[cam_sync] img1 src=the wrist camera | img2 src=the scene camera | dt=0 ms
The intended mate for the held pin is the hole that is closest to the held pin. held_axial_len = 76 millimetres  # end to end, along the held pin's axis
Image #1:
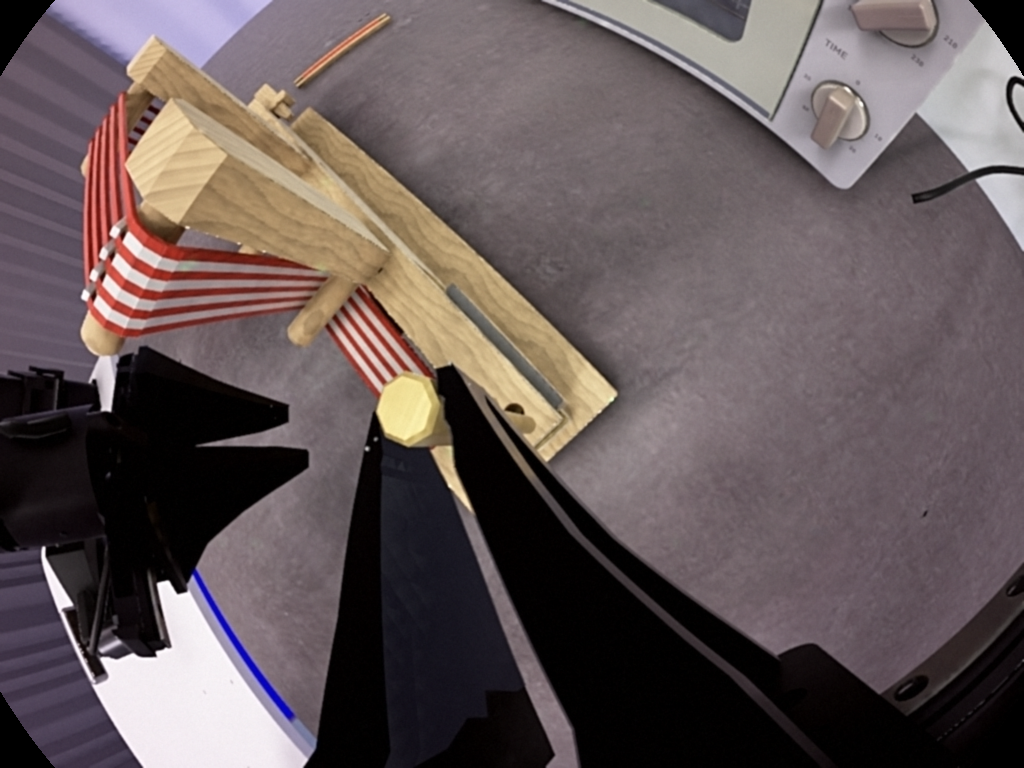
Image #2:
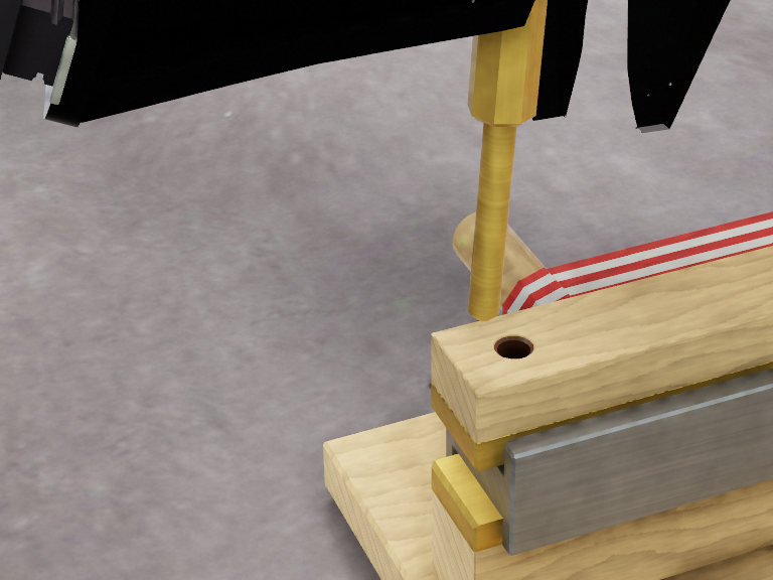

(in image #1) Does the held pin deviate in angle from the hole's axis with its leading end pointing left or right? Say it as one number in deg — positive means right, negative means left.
5
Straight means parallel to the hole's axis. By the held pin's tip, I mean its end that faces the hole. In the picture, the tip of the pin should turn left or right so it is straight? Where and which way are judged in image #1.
left
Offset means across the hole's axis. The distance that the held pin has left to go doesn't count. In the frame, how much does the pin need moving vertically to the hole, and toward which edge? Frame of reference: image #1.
4.2 mm, toward the top edge
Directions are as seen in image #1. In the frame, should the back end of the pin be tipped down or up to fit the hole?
down
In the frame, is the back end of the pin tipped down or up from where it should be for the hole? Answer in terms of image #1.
up
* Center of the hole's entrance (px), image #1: (514, 413)
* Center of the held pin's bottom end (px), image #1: (528, 425)
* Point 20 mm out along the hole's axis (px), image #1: (500, 412)
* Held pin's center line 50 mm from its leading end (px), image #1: (467, 417)
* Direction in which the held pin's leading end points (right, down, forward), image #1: [0.30, 0.13, 0.95]
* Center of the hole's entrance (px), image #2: (514, 346)
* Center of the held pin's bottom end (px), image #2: (482, 317)
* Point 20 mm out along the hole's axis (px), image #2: (516, 261)
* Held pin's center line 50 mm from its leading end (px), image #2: (504, 73)
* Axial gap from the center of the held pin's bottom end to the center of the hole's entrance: 10.8 mm
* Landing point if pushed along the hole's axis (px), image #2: (482, 363)
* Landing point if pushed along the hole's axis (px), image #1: (533, 425)
